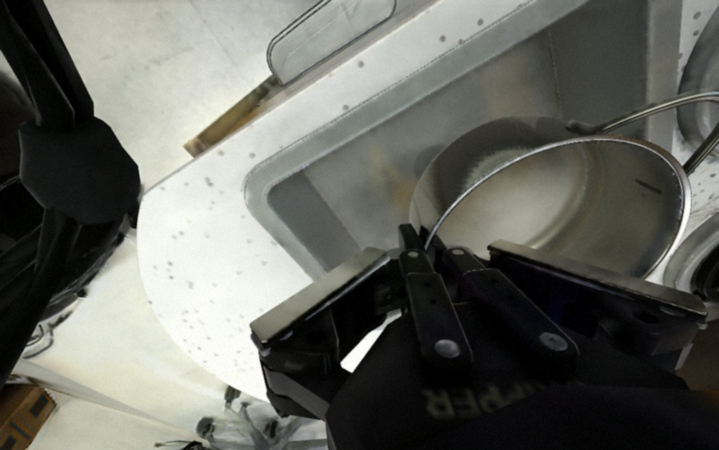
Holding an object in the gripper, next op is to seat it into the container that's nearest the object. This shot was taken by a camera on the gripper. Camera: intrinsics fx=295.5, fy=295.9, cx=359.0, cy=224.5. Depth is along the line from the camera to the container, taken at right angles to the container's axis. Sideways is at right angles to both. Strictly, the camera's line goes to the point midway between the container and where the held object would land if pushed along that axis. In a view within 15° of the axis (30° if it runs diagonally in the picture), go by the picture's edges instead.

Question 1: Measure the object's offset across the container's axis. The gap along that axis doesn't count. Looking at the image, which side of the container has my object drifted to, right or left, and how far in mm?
Right, 16.9 mm
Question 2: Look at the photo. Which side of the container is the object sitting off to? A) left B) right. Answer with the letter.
B
